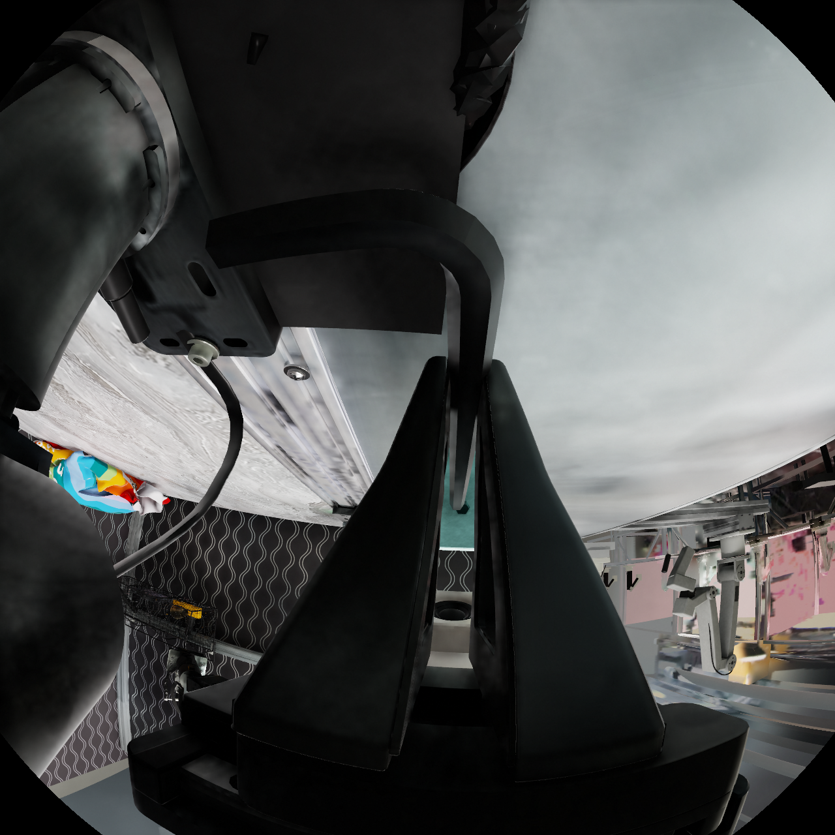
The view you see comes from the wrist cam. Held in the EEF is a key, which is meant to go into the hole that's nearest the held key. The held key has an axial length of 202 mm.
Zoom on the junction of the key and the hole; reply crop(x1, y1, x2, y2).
crop(390, 450, 490, 550)
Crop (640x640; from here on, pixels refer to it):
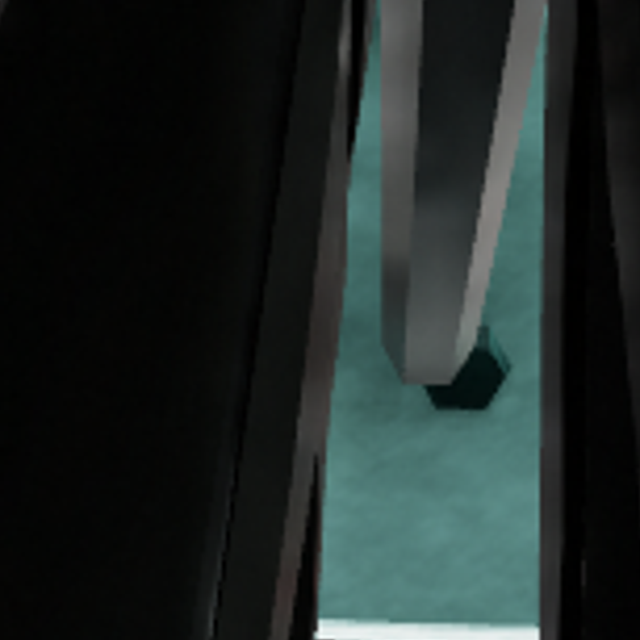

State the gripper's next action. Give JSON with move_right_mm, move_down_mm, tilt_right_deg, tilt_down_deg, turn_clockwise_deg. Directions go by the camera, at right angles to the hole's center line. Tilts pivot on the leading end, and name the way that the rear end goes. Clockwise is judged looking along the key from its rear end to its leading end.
{"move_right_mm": 3.3, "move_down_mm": 2.0, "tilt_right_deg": -3, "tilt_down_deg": -1, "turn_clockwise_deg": 0}
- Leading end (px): (427, 345)
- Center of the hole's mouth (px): (462, 366)
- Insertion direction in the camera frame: [0.14, 0.42, 0.90]
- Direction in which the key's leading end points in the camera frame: [0.09, 0.41, 0.91]

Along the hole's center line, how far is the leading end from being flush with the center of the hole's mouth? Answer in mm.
Hard to tell when looking along the axis: probably 0 to 13 mm. A side view would help.
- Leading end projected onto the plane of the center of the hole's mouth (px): (428, 347)
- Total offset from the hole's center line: 3.8 mm
